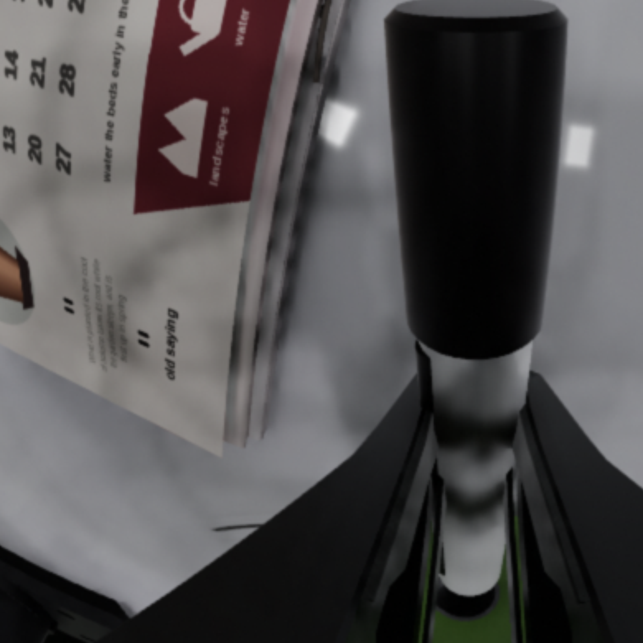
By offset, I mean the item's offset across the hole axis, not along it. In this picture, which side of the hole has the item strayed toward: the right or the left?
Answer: It has strayed toward the right.
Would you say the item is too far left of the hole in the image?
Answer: No
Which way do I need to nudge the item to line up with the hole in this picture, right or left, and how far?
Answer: Left, 1.5 mm
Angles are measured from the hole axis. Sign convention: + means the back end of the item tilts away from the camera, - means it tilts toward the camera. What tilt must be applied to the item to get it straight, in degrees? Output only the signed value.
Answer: +8
